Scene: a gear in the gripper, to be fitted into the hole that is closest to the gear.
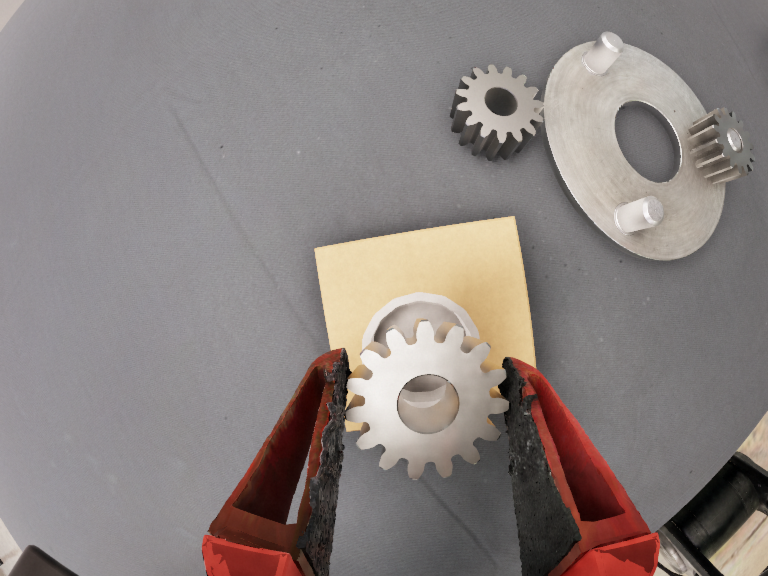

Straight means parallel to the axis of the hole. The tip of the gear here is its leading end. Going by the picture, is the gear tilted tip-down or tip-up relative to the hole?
tip-down
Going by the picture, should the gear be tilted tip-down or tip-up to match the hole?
tip-up
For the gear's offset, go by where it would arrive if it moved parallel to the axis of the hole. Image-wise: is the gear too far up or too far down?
Too far down
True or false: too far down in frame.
True
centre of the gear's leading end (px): (422, 385)
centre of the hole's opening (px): (421, 353)
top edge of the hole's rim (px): (422, 300)
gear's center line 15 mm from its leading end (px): (425, 395)
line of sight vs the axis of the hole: 11°
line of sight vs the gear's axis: 12°
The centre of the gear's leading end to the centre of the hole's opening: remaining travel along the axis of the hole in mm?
Can't tell exactly when looking along the axis: roughly 27 to 43 mm. A look from the side would settle it.
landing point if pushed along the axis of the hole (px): (418, 359)
